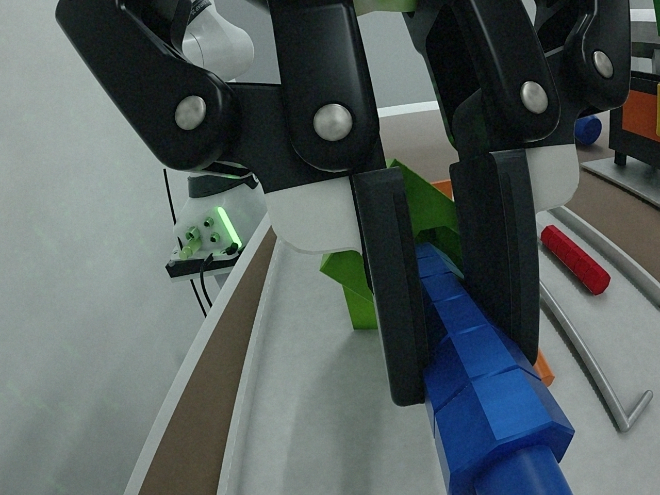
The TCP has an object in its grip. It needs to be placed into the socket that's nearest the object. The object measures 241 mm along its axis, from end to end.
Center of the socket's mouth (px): x=438, y=260
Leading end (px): x=419, y=271
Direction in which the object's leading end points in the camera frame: [0.04, -0.33, 0.94]
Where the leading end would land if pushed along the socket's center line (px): x=418, y=269

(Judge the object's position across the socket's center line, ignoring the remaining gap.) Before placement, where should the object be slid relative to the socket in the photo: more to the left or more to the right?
It should be slid more to the right.

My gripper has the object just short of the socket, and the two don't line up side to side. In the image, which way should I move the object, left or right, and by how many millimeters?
Right, 5.6 mm

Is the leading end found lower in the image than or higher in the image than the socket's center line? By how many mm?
2.6 mm lower

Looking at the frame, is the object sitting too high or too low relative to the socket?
Too low

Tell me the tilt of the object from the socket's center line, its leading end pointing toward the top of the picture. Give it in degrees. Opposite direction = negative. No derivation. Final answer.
4
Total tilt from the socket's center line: 4°
